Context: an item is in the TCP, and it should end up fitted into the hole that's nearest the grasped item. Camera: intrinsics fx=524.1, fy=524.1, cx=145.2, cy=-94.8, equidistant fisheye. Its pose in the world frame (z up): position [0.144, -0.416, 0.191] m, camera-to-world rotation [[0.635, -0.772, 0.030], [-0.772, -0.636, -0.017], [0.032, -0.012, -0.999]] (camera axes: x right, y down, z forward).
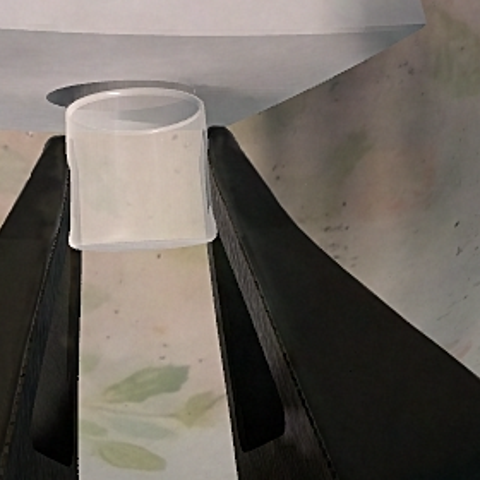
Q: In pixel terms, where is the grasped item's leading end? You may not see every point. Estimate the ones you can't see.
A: (135,112)

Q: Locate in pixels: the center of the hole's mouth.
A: (120,97)

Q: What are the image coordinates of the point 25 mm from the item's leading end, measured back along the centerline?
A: (143,244)

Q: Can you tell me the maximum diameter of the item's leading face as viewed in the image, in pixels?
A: 137 px

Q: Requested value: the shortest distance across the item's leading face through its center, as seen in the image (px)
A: 44 px

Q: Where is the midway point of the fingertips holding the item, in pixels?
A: (137,152)

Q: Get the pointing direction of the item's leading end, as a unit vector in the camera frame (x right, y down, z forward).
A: [-0.06, -0.75, 0.66]

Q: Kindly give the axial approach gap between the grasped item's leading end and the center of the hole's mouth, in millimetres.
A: 3.5 mm

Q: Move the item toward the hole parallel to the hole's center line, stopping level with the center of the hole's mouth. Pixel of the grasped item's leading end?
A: (134,94)

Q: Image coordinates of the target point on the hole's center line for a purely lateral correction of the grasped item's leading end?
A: (121,115)

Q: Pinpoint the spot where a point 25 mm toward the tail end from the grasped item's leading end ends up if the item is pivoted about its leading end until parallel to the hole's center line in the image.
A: (143,244)

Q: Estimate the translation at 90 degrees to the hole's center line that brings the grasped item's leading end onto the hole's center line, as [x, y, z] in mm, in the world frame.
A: [-2.8, 1.1, -2.1]

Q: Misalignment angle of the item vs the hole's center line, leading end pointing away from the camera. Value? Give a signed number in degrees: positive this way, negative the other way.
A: 9

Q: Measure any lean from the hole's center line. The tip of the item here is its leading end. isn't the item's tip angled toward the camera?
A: no

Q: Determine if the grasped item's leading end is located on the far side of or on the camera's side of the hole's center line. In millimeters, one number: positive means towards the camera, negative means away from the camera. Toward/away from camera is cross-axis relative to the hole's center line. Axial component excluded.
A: 2.5

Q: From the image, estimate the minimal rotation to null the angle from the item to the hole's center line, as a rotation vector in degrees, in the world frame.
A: [6, -6, 0]

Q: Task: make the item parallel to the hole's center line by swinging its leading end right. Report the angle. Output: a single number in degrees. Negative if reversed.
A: 0
